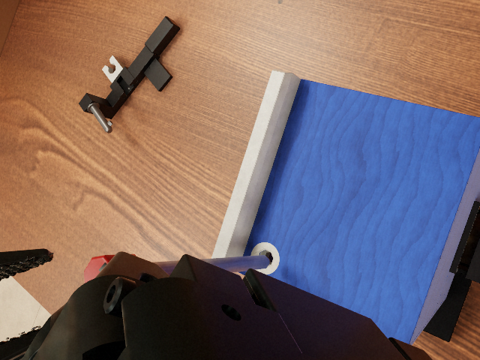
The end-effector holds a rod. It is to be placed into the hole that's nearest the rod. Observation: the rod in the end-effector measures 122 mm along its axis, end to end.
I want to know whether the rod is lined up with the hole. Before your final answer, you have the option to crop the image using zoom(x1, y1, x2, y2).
zoom(230, 210, 330, 310)
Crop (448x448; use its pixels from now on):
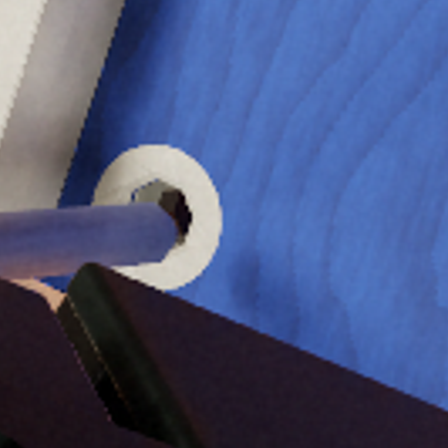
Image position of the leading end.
[165, 231]
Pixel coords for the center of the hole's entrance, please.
[155, 217]
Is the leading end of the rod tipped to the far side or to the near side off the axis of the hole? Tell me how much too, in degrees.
1.0 degrees to the far side
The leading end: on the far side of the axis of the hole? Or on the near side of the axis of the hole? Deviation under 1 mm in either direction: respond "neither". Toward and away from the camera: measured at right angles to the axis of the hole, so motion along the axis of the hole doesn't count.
Near side
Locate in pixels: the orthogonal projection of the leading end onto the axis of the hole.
[119, 221]
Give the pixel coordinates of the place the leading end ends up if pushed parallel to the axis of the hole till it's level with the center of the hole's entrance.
[199, 227]
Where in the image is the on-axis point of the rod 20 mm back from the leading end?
[89, 239]
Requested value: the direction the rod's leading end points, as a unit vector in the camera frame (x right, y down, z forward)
[0.47, 0.12, 0.87]
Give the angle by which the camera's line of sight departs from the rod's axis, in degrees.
25.1
